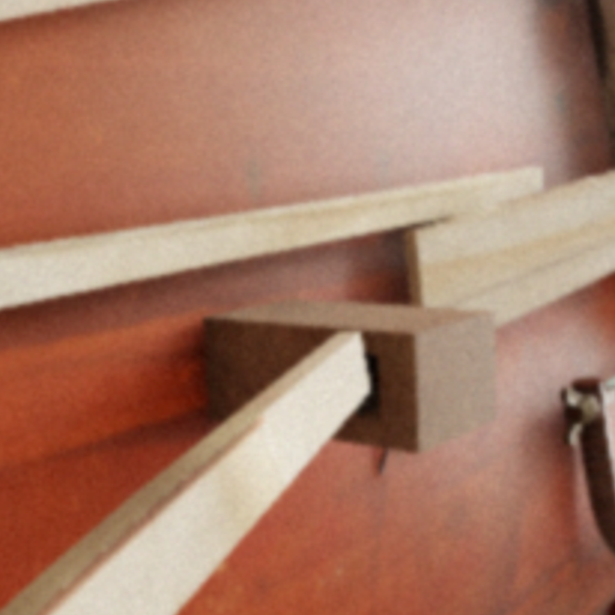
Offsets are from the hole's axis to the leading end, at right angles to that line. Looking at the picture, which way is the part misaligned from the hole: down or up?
Up
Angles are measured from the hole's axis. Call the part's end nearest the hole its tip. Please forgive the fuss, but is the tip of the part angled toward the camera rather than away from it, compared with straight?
No
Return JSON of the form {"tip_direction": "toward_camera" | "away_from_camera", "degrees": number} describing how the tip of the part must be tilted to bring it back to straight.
{"tip_direction": "toward_camera", "degrees": 13}
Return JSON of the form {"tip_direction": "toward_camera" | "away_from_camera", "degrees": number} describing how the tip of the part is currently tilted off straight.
{"tip_direction": "away_from_camera", "degrees": 13}
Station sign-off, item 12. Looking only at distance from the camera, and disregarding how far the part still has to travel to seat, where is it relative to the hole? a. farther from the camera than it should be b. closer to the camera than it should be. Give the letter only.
b
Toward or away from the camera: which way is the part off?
Toward the camera
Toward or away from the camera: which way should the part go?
Away from the camera
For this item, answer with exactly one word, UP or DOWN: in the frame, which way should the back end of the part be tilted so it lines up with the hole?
UP
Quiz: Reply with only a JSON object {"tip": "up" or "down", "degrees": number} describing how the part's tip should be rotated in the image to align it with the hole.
{"tip": "down", "degrees": 13}
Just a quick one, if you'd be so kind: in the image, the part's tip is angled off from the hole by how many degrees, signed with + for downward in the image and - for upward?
-13°
